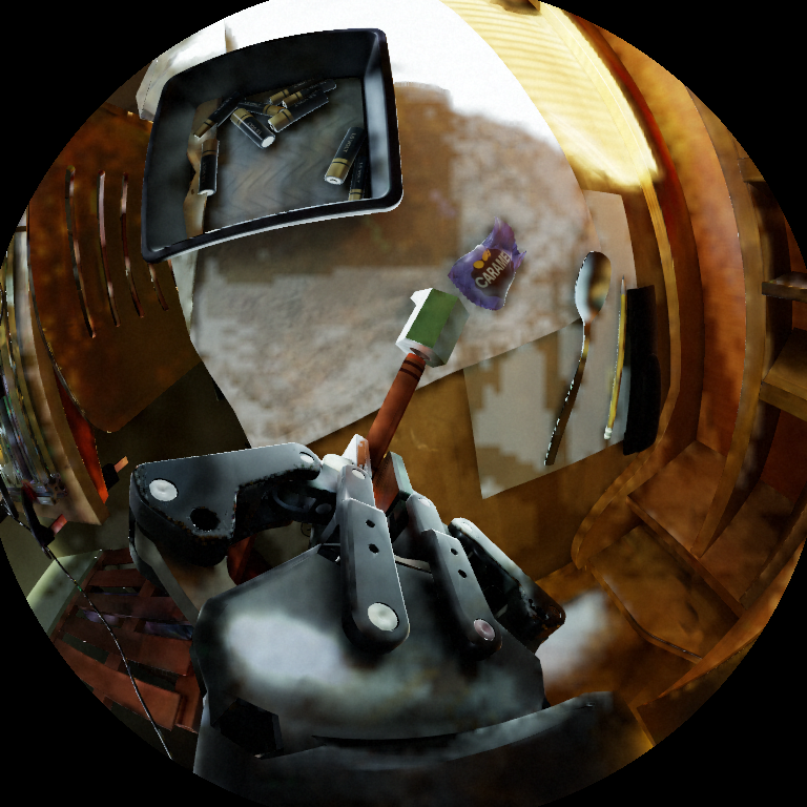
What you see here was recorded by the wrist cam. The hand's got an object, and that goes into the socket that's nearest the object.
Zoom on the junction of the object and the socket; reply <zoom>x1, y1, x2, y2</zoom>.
<zoom>360, 330, 470, 440</zoom>
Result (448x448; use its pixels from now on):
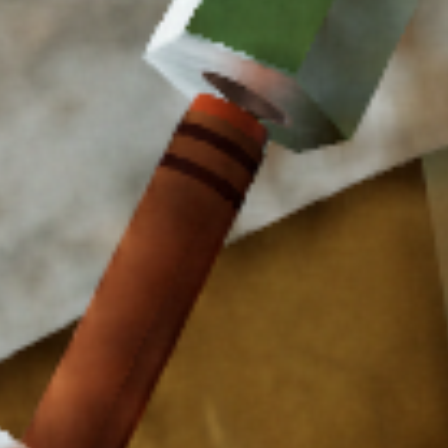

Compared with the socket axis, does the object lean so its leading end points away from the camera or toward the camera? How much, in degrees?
Away, 3.5 deg

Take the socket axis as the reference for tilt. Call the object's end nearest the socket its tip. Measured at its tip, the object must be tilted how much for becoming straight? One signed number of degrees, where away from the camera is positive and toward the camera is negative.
-3.5°

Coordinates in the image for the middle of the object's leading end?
(235, 113)

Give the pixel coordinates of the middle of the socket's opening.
(245, 97)

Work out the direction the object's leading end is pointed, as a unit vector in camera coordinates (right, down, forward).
[0.42, -0.88, 0.22]

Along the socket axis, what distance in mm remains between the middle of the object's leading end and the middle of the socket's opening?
2.1 mm

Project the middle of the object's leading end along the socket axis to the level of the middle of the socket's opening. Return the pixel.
(241, 100)
